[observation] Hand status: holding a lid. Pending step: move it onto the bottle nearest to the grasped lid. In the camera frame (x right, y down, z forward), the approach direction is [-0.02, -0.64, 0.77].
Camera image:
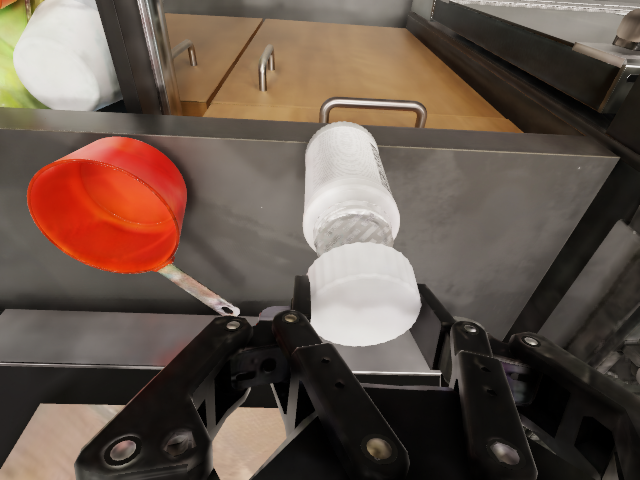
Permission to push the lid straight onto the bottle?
Not yet. Shift the lid 5.1 mm toward the viewer. Then push it straight on.
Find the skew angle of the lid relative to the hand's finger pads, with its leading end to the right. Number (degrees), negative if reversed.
-1.1
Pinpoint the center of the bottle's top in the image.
(353, 244)
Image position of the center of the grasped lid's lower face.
(358, 282)
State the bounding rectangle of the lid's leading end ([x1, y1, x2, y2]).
[304, 241, 413, 315]
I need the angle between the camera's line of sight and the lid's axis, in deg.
48.4 deg
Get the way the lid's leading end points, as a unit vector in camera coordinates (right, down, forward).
[-0.02, -0.66, 0.75]
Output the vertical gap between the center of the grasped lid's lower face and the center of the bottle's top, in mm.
22.0 mm
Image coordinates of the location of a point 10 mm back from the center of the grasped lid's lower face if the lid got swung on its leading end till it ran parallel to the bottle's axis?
(361, 298)
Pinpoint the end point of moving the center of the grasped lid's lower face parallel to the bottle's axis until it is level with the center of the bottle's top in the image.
(354, 251)
